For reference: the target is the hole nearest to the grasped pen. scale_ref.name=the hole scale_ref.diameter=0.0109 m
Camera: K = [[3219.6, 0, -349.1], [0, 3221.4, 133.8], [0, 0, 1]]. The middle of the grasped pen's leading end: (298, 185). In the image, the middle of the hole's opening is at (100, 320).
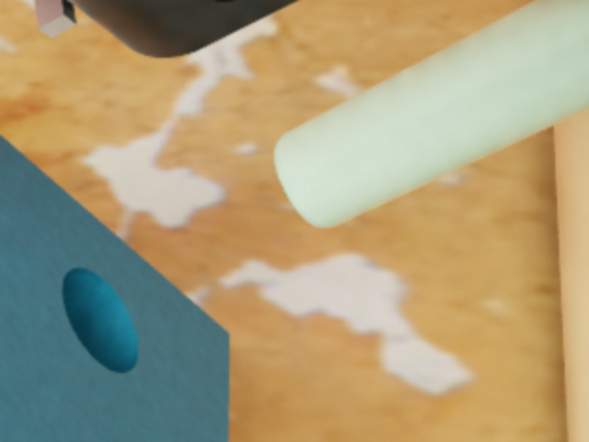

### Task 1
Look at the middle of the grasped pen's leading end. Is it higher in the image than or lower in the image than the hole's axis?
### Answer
Higher
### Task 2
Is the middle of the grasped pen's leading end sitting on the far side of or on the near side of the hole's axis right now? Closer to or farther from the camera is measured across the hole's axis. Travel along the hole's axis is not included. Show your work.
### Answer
Leading end at (298, 185), hole at (100, 320)
Gap along the axis ≈ 24.9 mm
Pushed straight in, it lands at (86, 305)
Its miss has a component of 5.2 px to the near side
Scale that way ≈ 5.19 px/mm
Offset = 5.2 / 5.19 = 1.0 mm
=> Near side
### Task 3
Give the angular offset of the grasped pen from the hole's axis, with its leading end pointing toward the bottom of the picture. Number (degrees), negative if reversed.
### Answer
-3
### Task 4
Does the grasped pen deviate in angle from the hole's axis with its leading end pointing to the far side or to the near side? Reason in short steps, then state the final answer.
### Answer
If it were straight, the grasped pen would be seen about 65° from end-on
It's seen about 69° from end-on
Its rear end leans 69 - 65 = 4° to the far side, so its leading end points to the near side
=> Near side
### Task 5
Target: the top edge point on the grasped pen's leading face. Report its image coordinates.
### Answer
(273, 138)
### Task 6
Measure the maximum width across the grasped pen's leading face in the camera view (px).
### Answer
106
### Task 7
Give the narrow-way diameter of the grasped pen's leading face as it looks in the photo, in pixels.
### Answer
39
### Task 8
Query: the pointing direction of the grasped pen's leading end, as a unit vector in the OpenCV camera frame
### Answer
[-0.74, 0.43, 0.52]
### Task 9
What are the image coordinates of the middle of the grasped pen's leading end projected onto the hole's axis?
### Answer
(313, 201)
